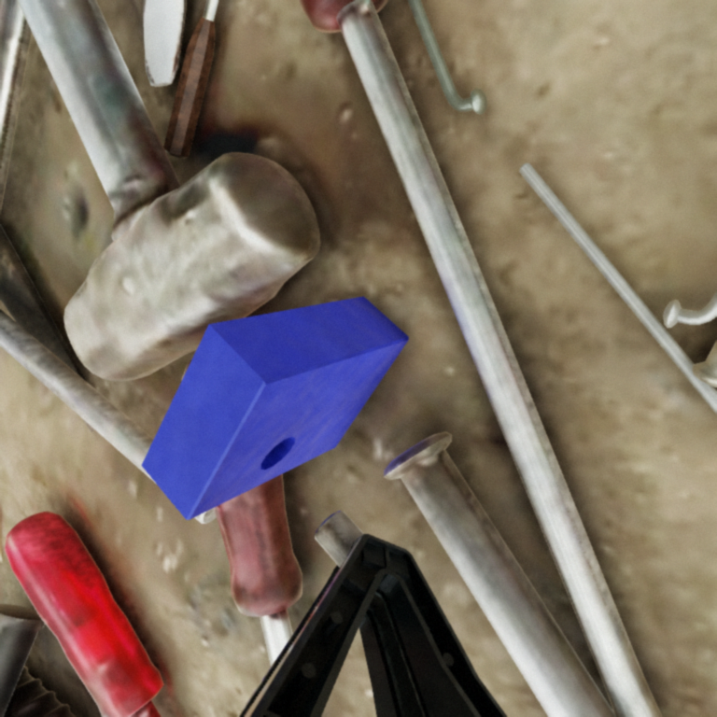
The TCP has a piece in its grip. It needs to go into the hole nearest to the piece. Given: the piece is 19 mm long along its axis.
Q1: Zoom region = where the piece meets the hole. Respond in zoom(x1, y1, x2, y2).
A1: zoom(210, 420, 360, 570)
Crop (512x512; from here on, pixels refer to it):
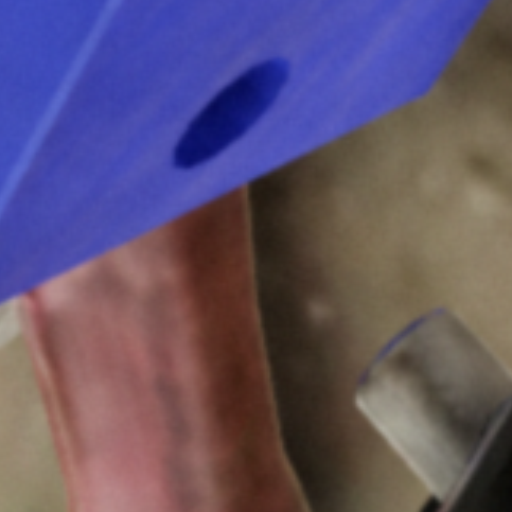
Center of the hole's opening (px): (232, 113)
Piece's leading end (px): (401, 350)
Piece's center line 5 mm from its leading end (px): (445, 400)
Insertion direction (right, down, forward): [-0.69, -0.65, 0.32]
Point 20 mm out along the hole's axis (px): (406, 300)
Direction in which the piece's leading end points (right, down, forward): [-0.66, -0.64, 0.39]
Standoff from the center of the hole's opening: 22 mm
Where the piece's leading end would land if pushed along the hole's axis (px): (212, 145)

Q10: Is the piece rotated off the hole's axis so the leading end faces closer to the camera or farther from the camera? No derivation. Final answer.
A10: Farther

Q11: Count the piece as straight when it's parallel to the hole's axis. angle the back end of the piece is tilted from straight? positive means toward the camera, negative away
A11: +4°
